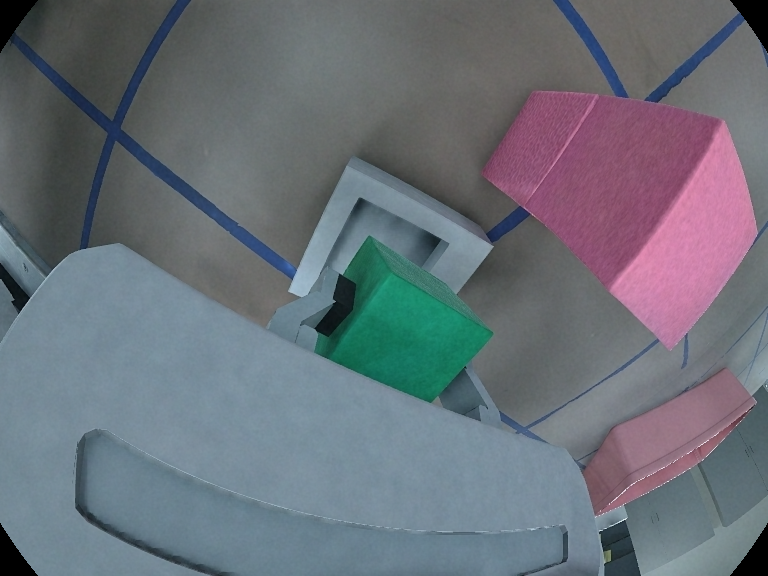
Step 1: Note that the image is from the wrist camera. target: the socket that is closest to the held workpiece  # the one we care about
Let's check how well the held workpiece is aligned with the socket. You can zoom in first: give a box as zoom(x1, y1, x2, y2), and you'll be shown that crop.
zoom(290, 140, 580, 430)
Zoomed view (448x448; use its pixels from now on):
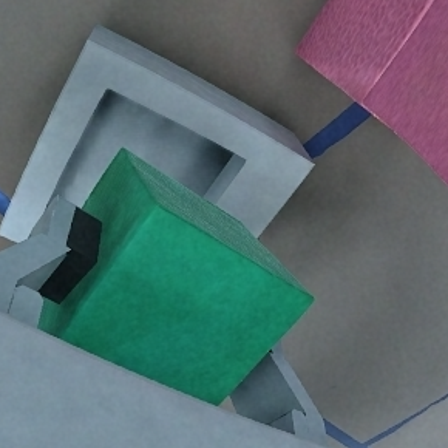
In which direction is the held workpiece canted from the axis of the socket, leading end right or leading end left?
left
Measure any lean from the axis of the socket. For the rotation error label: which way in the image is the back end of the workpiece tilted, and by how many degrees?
Right, 8°
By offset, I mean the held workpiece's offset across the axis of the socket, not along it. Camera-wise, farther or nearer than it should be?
Farther
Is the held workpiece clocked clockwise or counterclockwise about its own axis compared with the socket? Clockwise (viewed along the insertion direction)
clockwise
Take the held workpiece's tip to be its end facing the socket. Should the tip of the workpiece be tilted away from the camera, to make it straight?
No
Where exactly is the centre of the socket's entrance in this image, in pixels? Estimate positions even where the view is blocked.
(138, 191)
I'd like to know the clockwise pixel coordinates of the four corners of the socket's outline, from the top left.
(107, 86), (247, 160), (163, 275), (37, 221)
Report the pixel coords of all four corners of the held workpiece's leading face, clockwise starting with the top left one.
(122, 145), (242, 223), (152, 340), (33, 281)
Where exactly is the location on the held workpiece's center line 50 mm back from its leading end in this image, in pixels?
(168, 345)
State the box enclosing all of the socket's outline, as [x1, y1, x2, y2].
[37, 86, 247, 275]
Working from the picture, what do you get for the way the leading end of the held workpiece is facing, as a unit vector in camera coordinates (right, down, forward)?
[-0.15, -0.37, 0.92]
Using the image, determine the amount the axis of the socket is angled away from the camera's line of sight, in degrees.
30 degrees
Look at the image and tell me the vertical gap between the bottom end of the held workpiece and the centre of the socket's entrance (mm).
21 mm
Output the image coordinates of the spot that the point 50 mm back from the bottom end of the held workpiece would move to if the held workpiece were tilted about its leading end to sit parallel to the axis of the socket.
(137, 379)
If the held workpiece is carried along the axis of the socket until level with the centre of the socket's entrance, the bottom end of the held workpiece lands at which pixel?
(139, 216)
